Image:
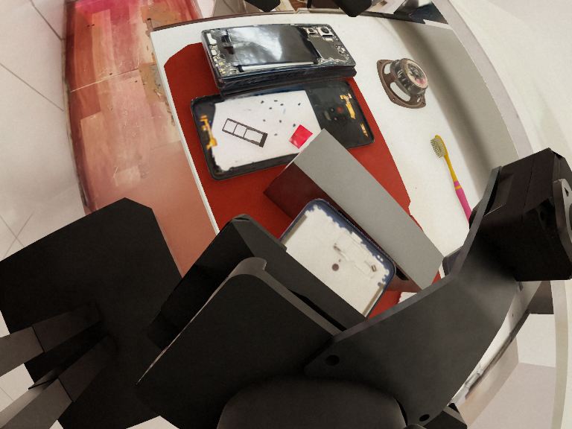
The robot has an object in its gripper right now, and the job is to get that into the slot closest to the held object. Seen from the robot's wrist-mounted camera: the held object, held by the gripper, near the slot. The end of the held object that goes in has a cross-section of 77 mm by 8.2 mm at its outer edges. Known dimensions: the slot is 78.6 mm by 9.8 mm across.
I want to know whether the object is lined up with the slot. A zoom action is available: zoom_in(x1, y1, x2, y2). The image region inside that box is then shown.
zoom_in(240, 110, 440, 310)
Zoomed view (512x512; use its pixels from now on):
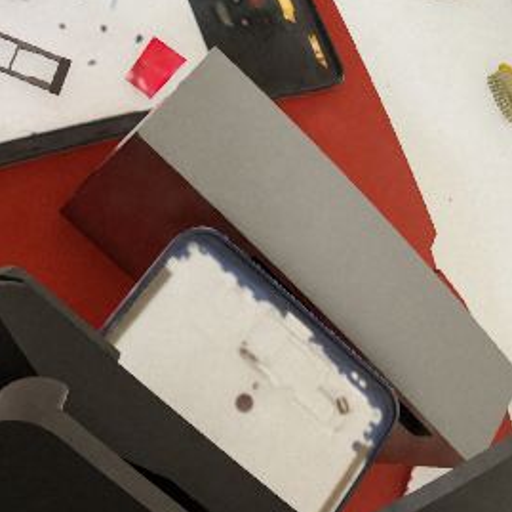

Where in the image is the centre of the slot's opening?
(342, 353)

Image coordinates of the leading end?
(304, 313)

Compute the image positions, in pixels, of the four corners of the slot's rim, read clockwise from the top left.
(237, 262), (255, 255), (434, 436), (413, 436)

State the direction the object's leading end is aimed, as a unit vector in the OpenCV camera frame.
[0.61, -0.74, 0.27]

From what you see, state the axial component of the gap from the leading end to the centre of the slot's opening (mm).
4.7

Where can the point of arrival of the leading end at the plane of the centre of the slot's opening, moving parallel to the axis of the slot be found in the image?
(313, 300)

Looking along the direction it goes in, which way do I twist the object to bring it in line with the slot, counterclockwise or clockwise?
Twist it 4° clockwise.

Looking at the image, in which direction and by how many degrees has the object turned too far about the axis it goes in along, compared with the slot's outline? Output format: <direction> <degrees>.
counterclockwise 4

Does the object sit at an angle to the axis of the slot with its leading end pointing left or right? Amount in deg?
1° right

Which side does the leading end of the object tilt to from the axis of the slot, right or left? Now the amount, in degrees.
1° right

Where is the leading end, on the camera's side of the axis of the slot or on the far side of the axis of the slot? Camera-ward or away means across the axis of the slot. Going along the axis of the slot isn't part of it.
Camera's side

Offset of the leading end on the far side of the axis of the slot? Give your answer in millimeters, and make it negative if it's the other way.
-18.0

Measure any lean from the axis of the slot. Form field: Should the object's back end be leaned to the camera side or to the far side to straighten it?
The back end should be leaned 4° to the camera side.

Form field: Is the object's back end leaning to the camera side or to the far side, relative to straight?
The back end leans 4° to the far side.

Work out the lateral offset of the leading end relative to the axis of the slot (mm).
23.1
